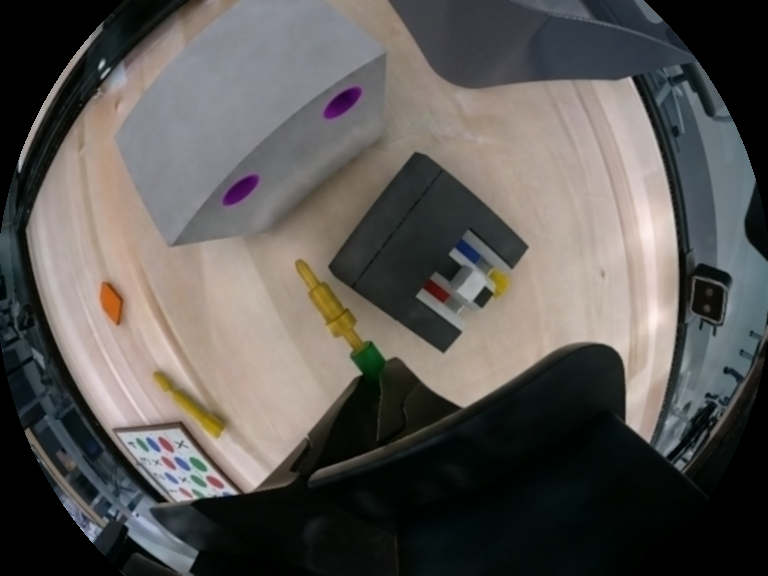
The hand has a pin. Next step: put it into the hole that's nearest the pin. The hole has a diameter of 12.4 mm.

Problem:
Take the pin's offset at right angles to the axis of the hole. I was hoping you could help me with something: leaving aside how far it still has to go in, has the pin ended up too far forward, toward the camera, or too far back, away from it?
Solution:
back
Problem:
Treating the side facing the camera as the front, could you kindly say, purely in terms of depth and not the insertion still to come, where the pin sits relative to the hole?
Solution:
Behind it
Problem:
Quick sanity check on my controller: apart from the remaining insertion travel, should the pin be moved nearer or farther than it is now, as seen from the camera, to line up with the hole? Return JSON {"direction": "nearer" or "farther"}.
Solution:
{"direction": "nearer"}
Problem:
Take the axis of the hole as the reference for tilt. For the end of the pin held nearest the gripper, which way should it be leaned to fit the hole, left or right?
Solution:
right
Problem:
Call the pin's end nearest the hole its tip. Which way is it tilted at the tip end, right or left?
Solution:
right
